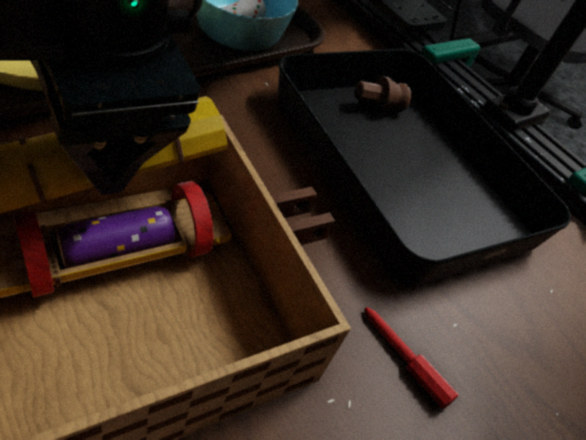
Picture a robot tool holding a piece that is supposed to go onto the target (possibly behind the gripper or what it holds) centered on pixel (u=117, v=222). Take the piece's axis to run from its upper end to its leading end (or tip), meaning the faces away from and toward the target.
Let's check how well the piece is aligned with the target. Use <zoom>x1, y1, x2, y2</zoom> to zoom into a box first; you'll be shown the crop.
<zoom>0, 10, 330, 340</zoom>
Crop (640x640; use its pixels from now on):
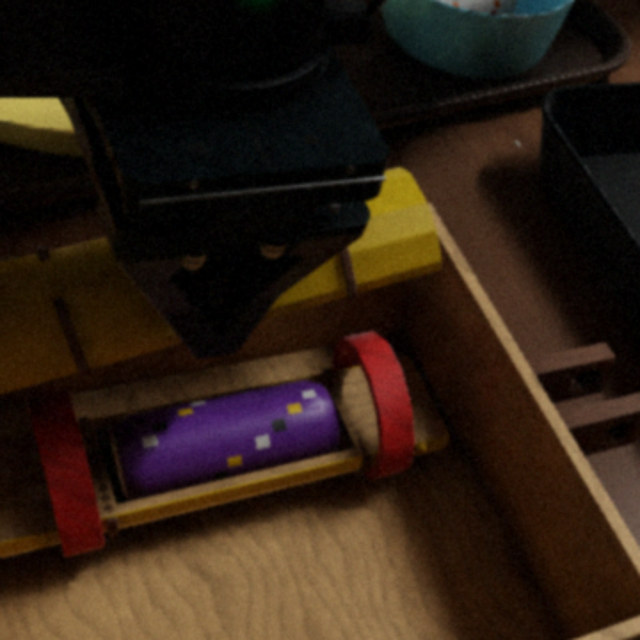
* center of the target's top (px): (227, 411)
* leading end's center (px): (204, 284)
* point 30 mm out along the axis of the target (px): (226, 350)
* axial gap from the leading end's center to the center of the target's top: 32.3 mm
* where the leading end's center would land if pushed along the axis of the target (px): (207, 351)
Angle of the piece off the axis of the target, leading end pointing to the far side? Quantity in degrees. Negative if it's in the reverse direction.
7
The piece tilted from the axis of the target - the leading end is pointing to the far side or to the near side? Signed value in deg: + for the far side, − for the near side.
7
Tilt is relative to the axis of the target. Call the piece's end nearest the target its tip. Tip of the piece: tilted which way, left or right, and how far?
6° to the right
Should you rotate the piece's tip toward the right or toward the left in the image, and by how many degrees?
Toward the left, 6°
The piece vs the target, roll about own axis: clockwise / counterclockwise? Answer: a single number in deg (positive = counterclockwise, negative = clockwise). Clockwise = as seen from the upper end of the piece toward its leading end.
1
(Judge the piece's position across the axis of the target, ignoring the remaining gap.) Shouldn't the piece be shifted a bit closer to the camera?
Yes
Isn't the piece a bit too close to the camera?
No
